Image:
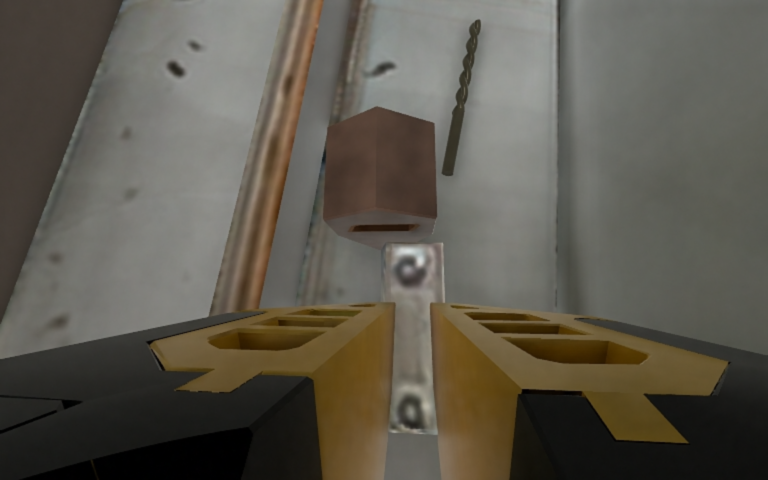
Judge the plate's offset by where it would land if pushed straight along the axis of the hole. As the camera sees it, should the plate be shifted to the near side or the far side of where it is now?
the far side

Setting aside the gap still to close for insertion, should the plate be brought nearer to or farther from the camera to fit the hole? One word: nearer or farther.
farther

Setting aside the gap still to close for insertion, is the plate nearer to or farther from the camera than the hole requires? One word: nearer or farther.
nearer

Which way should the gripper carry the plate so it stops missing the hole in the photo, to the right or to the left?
It should carry it to the left.

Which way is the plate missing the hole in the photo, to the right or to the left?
It's missing it to the right.
